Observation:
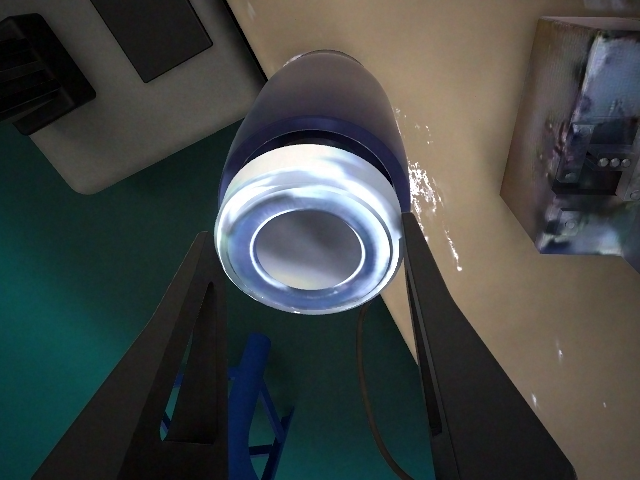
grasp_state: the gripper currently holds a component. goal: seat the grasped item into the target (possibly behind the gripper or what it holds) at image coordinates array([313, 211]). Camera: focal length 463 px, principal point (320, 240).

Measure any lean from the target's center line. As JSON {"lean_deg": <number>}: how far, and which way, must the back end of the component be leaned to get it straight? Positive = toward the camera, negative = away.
{"lean_deg": 10}
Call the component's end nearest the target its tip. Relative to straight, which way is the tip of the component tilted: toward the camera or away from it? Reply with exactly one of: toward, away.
toward
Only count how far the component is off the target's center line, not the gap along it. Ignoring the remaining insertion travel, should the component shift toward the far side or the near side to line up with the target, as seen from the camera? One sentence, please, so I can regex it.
It should shift toward the far side.
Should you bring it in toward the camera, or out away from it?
Out away from it
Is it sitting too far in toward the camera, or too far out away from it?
Too far in toward the camera
